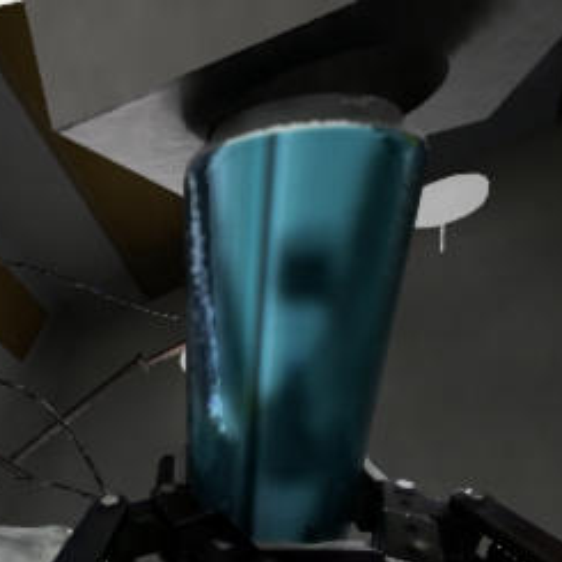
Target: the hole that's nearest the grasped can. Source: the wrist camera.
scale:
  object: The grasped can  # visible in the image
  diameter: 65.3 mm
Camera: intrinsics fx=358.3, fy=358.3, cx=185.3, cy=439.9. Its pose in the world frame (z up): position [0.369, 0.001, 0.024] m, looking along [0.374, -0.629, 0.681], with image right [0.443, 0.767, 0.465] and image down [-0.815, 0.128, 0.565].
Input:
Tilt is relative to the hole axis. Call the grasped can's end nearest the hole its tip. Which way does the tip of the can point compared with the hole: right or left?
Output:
Right
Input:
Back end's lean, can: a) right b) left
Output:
b
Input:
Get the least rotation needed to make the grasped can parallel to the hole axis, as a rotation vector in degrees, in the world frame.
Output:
[-6, 3, -4]
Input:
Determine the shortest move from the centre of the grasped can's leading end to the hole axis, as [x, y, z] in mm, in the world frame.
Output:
[12.8, -1.8, 8.5]
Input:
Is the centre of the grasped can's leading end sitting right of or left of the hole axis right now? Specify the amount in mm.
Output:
4 mm left
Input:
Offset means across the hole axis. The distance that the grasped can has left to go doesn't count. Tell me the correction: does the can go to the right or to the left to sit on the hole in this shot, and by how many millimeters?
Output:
To the right, 4 millimeters
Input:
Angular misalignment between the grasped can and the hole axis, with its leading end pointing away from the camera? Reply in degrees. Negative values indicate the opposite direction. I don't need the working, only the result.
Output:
0
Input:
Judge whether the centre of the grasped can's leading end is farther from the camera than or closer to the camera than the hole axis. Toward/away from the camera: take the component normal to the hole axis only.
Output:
Closer
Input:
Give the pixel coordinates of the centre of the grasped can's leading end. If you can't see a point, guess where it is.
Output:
[300, 136]
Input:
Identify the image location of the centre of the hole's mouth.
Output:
[314, 120]
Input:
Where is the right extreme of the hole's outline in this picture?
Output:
[443, 82]
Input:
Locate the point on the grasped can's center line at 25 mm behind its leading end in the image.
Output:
[290, 238]
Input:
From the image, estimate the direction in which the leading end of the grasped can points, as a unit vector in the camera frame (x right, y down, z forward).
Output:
[-0.01, -0.92, -0.40]
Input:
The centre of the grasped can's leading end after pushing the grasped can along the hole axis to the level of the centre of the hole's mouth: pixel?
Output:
[299, 103]
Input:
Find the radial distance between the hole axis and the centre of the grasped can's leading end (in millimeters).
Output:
15
